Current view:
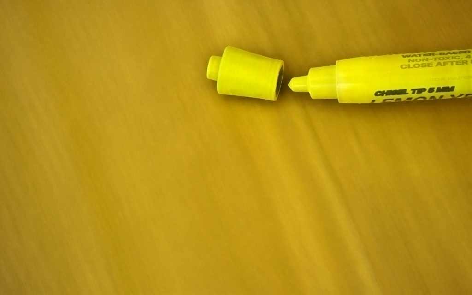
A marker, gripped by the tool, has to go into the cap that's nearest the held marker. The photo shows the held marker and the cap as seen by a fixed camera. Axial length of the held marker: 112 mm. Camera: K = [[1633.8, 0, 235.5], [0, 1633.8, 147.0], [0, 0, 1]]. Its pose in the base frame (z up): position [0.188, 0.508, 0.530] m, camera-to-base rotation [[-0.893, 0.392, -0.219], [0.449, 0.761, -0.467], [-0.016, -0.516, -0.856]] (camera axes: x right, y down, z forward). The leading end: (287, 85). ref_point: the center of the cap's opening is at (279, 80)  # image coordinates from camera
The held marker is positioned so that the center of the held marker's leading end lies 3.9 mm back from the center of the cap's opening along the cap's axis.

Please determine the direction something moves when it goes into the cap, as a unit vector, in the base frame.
[0.76, -0.65, 0.00]
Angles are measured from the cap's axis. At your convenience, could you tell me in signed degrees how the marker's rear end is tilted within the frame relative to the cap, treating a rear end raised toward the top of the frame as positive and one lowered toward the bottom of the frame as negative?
+15°
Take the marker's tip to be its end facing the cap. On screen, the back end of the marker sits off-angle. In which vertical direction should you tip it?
Down
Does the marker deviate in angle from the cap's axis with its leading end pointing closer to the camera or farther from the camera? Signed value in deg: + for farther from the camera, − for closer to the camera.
1
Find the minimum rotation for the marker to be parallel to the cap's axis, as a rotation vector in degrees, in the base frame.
[-6, -7, -12]
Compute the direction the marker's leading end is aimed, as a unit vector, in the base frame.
[0.87, -0.47, -0.15]
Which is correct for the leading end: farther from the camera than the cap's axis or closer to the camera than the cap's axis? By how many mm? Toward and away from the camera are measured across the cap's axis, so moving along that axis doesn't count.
Hard to tell from this view: probably between 14.0 mm closer and 0.0 mm. I'd look again from closer, or from another side.
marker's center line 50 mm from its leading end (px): (420, 76)
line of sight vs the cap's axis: 83°
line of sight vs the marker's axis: 83°
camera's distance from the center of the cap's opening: 62.4 cm
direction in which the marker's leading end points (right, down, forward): [-0.99, 0.06, 0.16]
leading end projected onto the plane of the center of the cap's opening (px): (277, 83)
